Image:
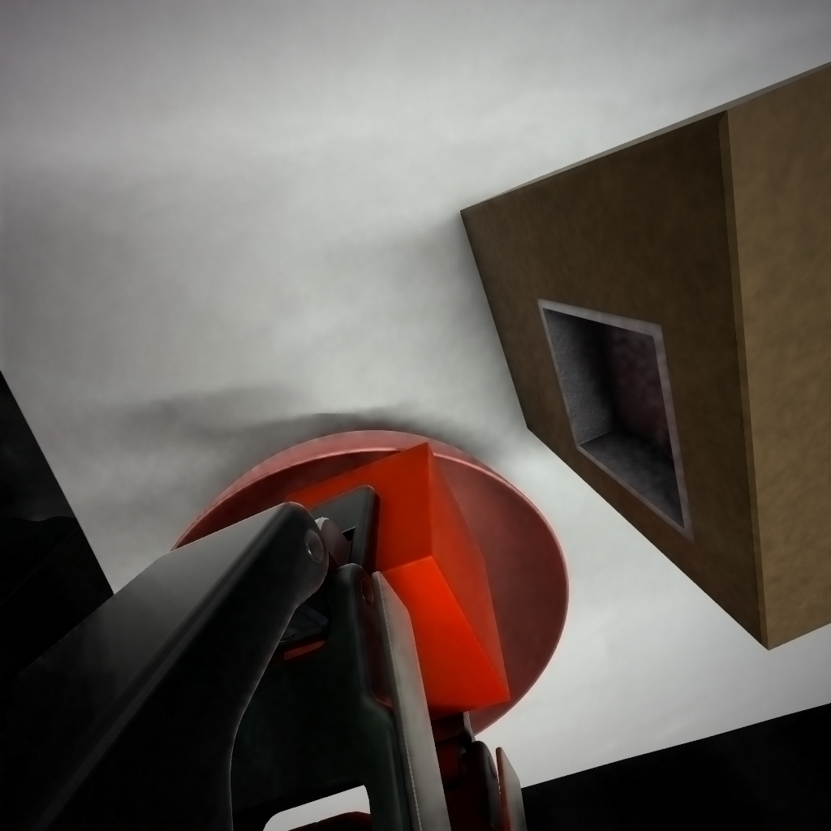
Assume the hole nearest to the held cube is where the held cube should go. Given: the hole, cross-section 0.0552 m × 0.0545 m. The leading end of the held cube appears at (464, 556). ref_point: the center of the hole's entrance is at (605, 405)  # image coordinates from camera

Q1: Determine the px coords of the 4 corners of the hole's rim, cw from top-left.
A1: (542, 307), (653, 336), (684, 529), (578, 445)

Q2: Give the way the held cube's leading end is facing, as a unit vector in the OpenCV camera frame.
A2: [0.91, -0.37, -0.17]

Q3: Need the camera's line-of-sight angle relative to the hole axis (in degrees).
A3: 67.0

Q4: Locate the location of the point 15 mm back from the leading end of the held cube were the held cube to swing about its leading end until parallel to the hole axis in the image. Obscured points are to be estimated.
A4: (418, 576)

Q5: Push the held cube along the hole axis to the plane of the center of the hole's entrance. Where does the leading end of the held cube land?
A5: (636, 481)

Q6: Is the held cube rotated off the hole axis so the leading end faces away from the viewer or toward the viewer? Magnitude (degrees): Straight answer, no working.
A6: 10.0° toward

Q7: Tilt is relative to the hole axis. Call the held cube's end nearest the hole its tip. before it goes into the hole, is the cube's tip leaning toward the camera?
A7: yes

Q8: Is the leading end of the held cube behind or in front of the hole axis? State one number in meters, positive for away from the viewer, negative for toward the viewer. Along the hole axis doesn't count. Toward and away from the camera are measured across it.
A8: +0.007

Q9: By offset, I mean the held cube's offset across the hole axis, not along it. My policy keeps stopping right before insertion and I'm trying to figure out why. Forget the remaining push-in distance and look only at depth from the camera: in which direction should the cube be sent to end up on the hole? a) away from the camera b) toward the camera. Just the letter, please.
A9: b
